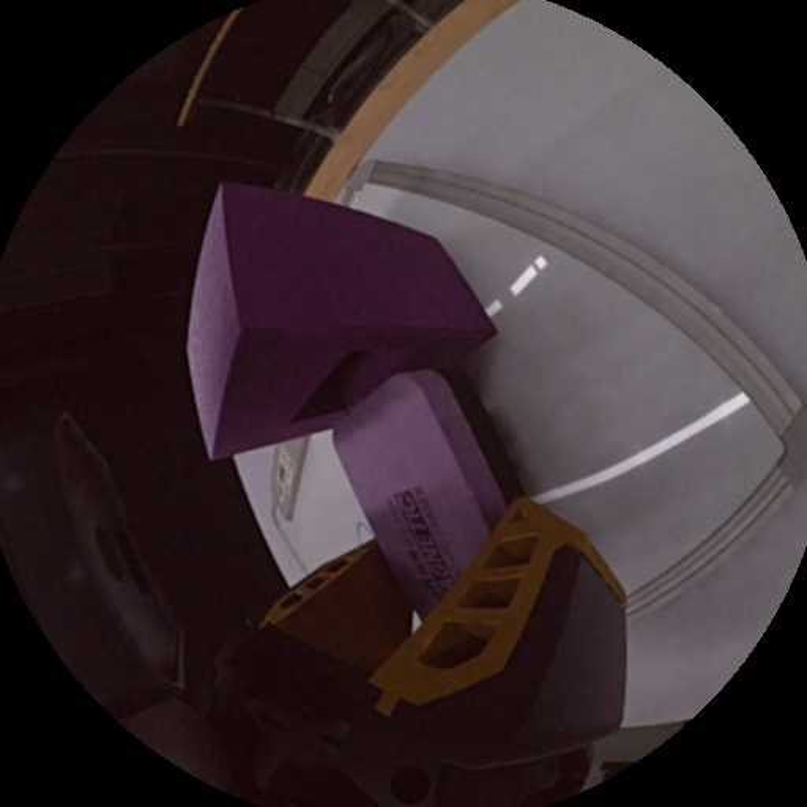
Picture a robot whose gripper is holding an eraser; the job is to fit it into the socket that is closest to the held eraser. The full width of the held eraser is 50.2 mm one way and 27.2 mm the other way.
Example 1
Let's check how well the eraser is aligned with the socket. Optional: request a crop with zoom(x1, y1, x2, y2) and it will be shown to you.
zoom(210, 120, 640, 550)
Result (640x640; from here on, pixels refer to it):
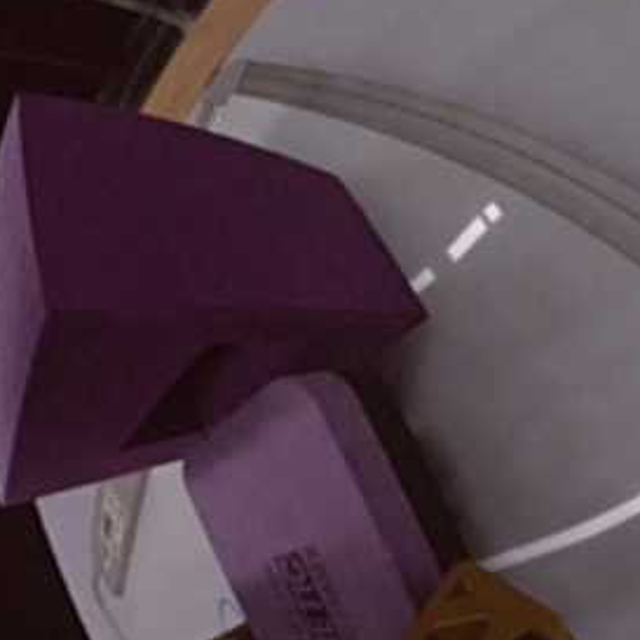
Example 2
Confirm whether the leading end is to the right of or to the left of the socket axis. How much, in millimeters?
right, 12 mm
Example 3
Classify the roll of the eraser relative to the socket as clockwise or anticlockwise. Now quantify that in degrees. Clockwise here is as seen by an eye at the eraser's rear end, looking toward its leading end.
clockwise, 1.9°
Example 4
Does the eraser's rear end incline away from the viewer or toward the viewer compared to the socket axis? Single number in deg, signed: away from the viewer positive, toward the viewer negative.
0.1
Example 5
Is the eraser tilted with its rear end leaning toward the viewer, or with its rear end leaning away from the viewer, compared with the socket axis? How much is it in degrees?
away, 0.1°
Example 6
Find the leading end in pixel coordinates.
(264, 406)
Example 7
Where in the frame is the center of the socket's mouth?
(204, 399)
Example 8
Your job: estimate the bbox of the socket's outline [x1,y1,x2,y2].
[118, 337, 311, 451]
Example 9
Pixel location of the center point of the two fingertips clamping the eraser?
(366, 600)
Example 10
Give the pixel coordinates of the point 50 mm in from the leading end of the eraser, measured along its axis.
(355, 599)
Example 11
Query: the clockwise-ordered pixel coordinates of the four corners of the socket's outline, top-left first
(207, 343), (311, 337), (202, 432), (118, 451)
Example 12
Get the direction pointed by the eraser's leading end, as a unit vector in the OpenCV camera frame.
[-0.42, -0.89, 0.18]
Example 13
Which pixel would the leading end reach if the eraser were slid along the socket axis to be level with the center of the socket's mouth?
(252, 379)
